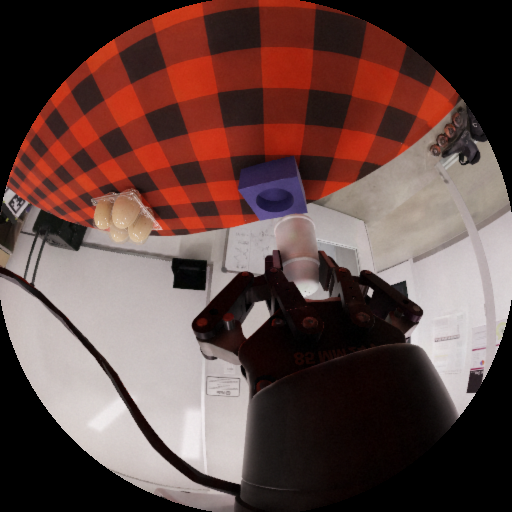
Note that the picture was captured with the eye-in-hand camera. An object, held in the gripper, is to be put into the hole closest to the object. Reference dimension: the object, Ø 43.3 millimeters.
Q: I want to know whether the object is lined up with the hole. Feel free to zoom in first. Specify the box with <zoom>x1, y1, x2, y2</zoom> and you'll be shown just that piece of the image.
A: <zoom>210, 140, 410, 340</zoom>
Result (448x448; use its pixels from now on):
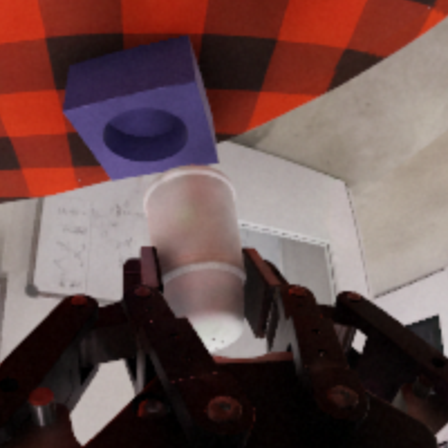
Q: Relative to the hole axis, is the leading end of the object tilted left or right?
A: Left
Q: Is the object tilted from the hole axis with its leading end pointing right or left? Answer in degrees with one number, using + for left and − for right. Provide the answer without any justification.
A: 3.3
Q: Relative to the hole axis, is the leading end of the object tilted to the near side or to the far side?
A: Far side
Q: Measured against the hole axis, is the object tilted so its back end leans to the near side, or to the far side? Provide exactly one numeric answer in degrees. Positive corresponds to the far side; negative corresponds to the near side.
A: -11.1
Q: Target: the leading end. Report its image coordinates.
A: [189, 197]
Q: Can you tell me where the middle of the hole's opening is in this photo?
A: [145, 137]
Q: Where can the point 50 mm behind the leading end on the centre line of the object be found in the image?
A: [202, 291]
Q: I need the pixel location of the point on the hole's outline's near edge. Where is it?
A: [142, 107]
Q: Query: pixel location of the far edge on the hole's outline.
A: [148, 161]
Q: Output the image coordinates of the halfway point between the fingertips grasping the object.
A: [196, 265]
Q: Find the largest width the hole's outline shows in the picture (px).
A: 86 px
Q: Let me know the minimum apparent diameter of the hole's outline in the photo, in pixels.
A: 53 px
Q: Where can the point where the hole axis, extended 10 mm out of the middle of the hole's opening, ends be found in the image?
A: [145, 151]
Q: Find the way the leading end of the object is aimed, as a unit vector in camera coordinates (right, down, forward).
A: [0.02, -0.84, 0.55]
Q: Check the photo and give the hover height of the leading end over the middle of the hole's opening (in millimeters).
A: 40.6 mm
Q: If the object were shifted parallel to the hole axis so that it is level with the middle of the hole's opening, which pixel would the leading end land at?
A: [183, 130]
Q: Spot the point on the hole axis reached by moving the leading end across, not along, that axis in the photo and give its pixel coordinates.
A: [146, 202]
